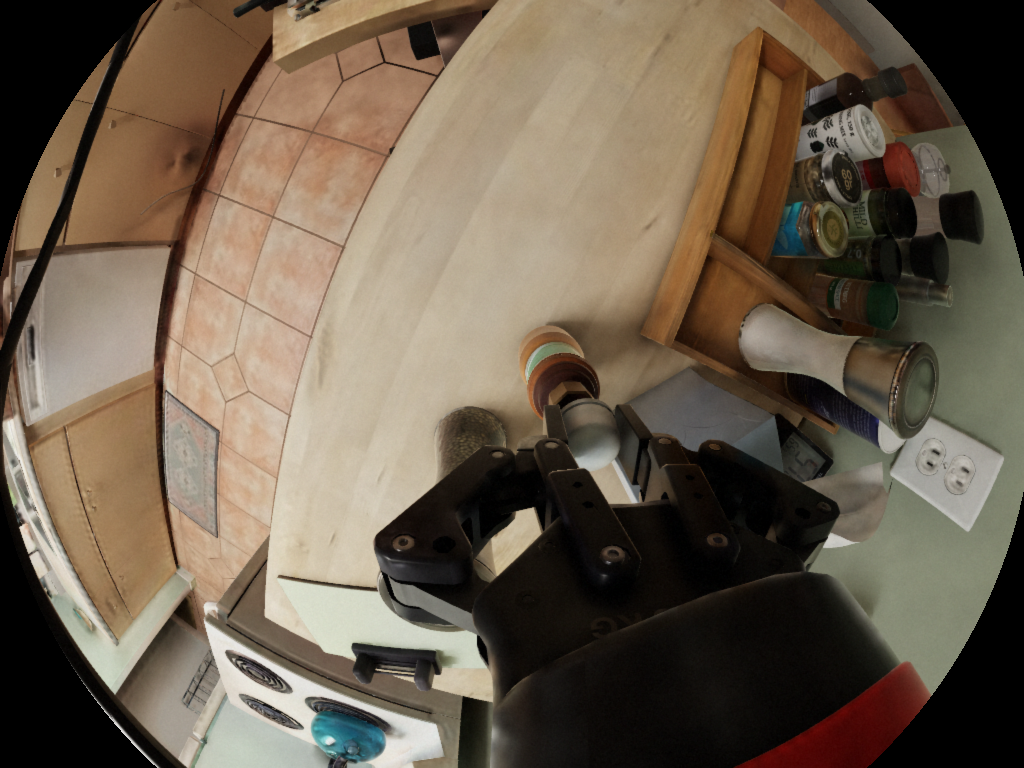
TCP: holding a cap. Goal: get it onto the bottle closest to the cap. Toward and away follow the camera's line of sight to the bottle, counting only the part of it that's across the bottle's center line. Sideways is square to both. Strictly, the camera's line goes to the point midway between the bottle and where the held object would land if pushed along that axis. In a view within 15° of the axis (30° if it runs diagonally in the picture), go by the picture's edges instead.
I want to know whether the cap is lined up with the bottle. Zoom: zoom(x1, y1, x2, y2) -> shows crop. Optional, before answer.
zoom(530, 380, 630, 480)
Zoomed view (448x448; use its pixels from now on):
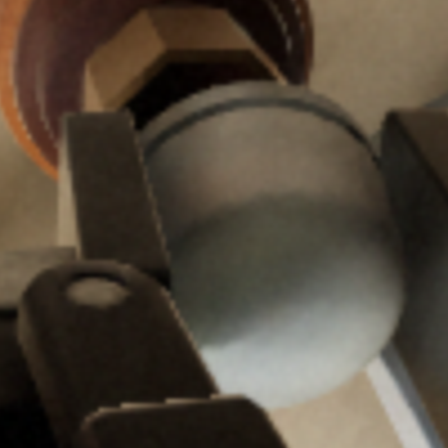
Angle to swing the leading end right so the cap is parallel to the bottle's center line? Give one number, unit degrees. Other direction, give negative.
-7
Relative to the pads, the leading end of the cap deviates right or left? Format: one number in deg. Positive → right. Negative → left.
0
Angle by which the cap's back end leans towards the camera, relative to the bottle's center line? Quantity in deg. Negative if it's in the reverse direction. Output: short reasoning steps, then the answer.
If it were straight, the cap would be seen about 26° from end-on
It's seen about 36° from end-on
Its back end leans 36 - 26 = 10° farther from the camera, so its leading end points closer to the camera
Answer: -10
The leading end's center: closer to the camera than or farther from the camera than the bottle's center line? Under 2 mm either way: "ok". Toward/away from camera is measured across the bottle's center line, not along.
Farther
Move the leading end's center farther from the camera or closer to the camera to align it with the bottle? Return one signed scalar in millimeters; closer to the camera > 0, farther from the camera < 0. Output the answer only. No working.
3.9
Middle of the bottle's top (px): (201, 147)
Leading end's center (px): (244, 200)
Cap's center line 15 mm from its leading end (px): (268, 285)
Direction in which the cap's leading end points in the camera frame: [0.01, -0.47, 0.88]
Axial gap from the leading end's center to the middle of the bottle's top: 9.0 mm
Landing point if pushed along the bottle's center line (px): (228, 169)
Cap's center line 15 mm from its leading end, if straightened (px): (274, 258)
